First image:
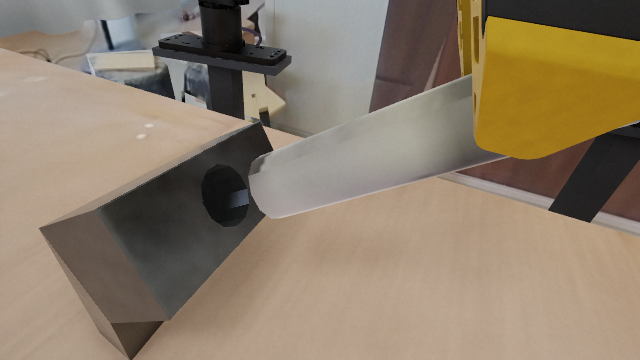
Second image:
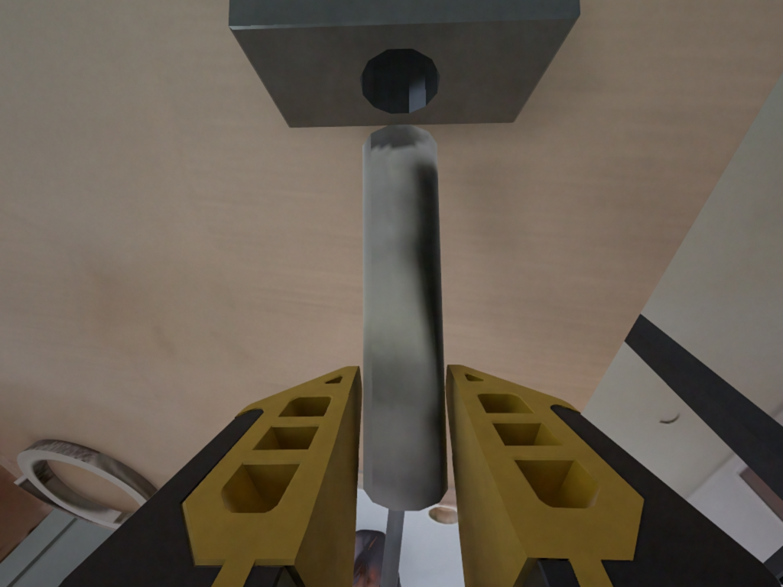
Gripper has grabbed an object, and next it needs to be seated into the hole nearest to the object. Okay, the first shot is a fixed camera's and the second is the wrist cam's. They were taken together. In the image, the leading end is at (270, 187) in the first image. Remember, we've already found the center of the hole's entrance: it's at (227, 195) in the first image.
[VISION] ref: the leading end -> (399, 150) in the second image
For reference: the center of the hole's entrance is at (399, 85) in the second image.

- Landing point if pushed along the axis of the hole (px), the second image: (399, 89)

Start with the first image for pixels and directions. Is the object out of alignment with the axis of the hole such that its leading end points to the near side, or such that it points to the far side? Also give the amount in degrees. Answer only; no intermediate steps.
Far side, 1 degree

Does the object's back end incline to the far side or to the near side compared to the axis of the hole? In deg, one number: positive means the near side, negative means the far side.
1
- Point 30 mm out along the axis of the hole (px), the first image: (282, 180)
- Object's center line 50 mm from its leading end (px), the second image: (399, 286)
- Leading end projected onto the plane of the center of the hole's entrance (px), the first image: (228, 198)
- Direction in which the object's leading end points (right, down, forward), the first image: [-0.85, 0.26, 0.46]

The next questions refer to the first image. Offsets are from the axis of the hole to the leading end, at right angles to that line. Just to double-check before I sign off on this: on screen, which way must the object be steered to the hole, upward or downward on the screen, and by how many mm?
Upward, 1.6 mm

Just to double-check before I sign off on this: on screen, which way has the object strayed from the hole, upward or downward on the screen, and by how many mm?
Downward, 1.6 mm

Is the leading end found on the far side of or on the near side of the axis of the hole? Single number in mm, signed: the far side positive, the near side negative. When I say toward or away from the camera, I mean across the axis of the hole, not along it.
0.3

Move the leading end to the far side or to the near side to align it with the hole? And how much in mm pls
Near side, 0.3 mm
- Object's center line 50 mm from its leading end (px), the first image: (385, 150)
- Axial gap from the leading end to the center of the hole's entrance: 23.4 mm
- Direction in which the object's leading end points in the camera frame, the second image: [0.00, -0.99, 0.11]

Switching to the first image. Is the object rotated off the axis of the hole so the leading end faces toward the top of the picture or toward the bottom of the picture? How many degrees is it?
Down, 2 degrees

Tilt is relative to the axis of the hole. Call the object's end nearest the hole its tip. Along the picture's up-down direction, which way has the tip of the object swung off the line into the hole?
Downward
